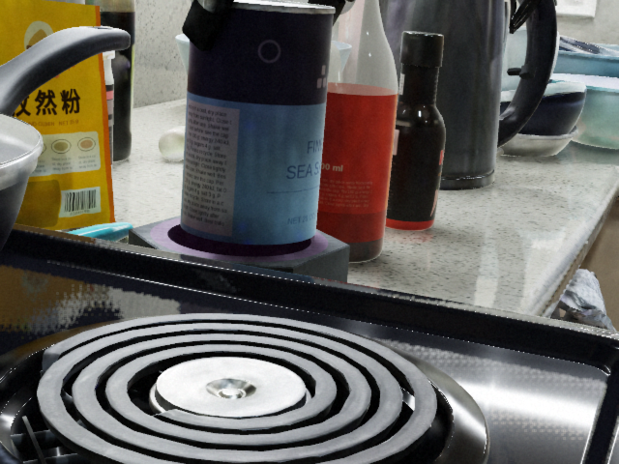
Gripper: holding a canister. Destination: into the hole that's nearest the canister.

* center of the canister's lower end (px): (248, 227)
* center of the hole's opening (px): (239, 236)
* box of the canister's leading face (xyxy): [180, 211, 315, 244]
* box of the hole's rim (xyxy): [167, 219, 311, 256]
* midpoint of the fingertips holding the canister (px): (246, 58)
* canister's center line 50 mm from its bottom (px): (252, 147)
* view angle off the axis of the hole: 75 degrees
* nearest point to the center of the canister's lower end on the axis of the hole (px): (240, 227)
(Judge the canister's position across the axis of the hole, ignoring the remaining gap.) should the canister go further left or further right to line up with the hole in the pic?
further left
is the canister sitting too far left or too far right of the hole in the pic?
too far right
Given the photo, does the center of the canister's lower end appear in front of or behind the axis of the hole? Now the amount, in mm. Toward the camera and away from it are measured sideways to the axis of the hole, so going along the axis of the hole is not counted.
Can't tell exactly from this view: somewhere between 5.0 mm in front and 6.0 mm behind. A closer look or another angle would help.
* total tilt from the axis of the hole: 1 degree
